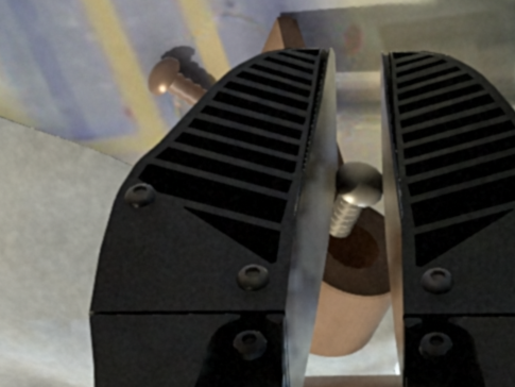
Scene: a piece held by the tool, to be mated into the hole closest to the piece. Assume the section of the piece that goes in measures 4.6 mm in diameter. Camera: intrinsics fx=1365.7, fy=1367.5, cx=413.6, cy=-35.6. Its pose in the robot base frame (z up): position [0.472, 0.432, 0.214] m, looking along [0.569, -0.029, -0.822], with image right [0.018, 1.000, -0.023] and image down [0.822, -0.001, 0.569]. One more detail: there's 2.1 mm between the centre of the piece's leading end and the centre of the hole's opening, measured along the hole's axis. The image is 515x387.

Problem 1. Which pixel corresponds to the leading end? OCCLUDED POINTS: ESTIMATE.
[334, 233]
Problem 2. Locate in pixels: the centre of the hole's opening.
[351, 245]
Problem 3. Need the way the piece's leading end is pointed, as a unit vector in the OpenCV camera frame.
[-0.35, 0.72, 0.60]
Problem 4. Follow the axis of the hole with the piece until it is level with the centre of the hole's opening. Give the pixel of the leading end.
[329, 241]
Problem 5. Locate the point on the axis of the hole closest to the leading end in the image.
[356, 236]
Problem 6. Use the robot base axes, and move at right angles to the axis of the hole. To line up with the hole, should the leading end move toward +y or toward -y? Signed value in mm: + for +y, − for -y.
3.5
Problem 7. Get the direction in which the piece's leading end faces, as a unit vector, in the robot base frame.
[0.93, -0.36, -0.07]
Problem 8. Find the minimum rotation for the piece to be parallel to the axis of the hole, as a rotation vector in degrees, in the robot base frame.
[-2, -4, -2]
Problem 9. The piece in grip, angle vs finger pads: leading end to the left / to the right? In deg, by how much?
19° left
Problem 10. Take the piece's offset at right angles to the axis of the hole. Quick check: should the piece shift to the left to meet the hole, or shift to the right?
It should shift to the right.
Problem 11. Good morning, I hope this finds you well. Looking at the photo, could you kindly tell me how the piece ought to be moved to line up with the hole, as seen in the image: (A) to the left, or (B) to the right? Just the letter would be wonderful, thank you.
B
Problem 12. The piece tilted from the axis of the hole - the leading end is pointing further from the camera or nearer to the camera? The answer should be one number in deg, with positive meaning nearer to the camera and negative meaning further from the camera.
-5
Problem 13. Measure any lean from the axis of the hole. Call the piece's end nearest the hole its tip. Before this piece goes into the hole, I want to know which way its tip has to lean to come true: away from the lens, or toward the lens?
Toward the lens
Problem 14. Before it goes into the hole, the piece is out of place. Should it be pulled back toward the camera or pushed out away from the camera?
Pushed out
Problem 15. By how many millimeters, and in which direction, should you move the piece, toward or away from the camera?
1.8 mm away from the camera
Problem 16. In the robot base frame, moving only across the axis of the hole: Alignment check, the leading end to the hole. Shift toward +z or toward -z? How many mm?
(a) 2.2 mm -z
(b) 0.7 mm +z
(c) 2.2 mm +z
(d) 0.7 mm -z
d
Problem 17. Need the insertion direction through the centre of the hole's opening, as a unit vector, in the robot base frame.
[0.92, -0.40, 0.00]
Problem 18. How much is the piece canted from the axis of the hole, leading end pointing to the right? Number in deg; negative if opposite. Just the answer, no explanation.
1
